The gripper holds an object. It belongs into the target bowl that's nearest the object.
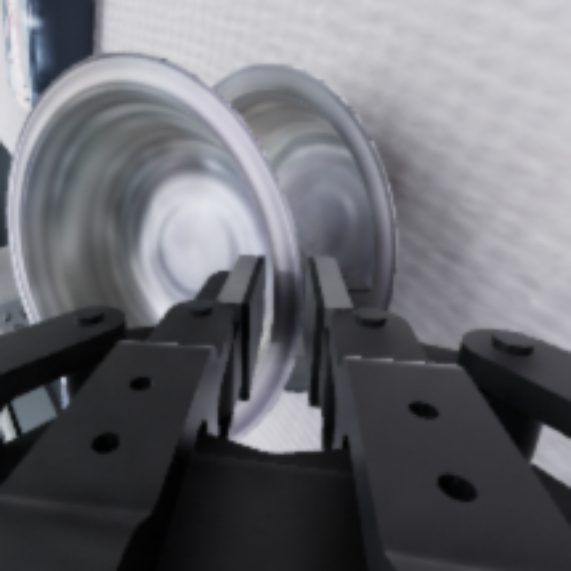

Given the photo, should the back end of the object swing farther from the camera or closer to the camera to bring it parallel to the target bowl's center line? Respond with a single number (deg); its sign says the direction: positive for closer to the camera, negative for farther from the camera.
-19.6
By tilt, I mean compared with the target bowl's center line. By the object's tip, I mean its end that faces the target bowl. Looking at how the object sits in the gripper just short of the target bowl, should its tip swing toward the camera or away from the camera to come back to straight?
Its tip should swing 19.6° toward the camera.
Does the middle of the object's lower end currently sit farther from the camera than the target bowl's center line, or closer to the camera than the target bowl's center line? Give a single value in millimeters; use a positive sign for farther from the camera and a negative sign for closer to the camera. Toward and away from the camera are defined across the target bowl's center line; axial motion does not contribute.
11.9
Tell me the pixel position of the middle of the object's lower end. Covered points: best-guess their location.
(196, 251)
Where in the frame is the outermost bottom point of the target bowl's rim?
(275, 374)
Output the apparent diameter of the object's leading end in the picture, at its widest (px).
170
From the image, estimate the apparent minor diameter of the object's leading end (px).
132
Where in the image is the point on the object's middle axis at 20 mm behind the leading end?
(165, 260)
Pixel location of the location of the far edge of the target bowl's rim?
(182, 254)
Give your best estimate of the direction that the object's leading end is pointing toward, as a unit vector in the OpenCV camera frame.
[0.59, -0.24, 0.77]
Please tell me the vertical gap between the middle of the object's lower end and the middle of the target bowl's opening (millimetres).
19.9
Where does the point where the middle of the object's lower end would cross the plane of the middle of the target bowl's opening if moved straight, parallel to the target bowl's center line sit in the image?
(233, 244)
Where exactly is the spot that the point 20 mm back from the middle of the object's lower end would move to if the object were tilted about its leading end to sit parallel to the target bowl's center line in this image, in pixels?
(155, 260)
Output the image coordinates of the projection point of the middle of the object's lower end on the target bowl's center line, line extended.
(212, 248)
